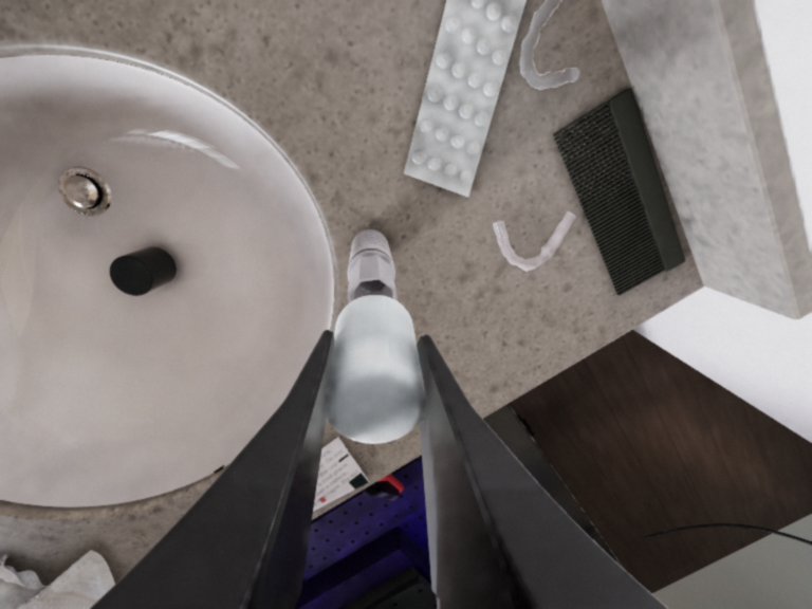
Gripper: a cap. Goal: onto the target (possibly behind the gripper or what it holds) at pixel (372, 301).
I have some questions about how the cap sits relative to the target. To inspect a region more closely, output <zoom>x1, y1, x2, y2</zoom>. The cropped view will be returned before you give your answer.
<zoom>250, 220, 440, 410</zoom>
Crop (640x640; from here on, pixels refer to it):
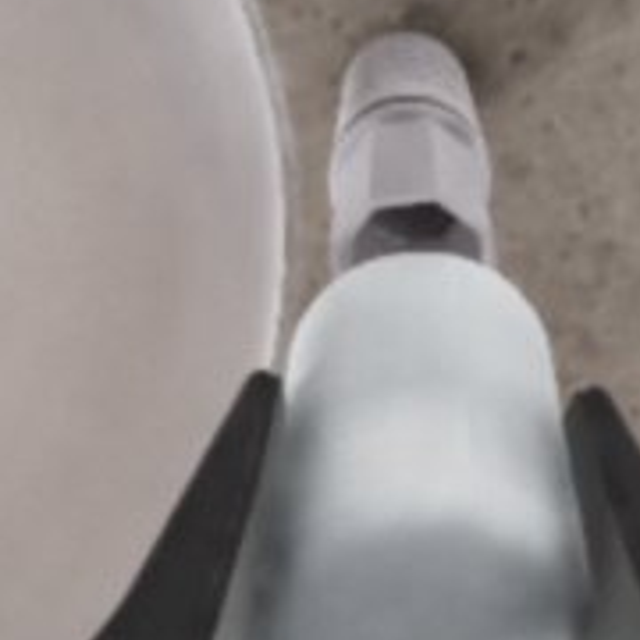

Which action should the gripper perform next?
Swing the cap's back end 7° closer to the camera, pivoting on its leading end. Move the cap 0.9 mm farther from the camera. Then guide it straight on.

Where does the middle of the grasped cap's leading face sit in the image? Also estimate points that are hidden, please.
[420, 359]

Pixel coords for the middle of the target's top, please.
[414, 272]

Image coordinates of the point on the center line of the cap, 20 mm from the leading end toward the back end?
[422, 458]

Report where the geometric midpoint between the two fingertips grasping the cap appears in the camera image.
[417, 395]

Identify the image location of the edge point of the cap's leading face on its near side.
[414, 246]

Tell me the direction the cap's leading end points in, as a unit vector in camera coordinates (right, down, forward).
[-0.08, -0.46, 0.89]

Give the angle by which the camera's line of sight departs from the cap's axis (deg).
31

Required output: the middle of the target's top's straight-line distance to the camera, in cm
18.2 cm

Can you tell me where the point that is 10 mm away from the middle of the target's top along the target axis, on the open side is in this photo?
[416, 298]

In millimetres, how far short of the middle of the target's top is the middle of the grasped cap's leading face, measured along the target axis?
32.2 mm

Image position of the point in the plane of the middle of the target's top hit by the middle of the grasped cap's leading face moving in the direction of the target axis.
[416, 266]

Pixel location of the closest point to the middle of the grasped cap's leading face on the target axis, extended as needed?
[419, 366]
